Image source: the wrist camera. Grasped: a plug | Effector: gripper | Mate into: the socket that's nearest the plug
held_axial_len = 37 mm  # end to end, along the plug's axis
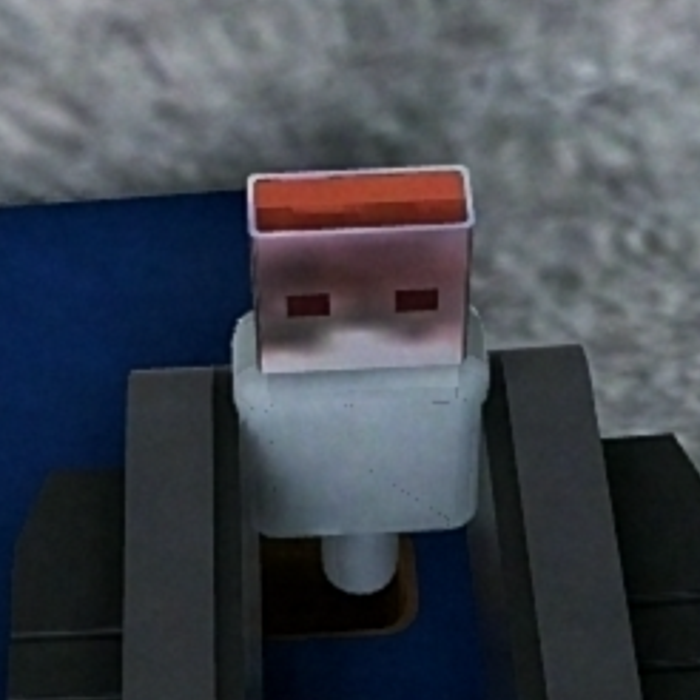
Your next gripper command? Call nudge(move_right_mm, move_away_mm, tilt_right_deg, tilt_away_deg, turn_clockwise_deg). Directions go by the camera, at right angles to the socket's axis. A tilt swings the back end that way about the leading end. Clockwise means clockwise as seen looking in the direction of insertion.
nudge(-4.8, 0.3, -1, -5, 0)
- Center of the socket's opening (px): (289, 582)
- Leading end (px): (360, 564)
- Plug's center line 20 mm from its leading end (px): (359, 387)
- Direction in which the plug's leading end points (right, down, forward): [0.02, 0.62, 0.78]
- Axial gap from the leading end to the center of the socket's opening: 2.7 mm
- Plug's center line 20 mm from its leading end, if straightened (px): (355, 412)
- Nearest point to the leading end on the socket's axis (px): (288, 565)
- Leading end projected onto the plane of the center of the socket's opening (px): (360, 582)
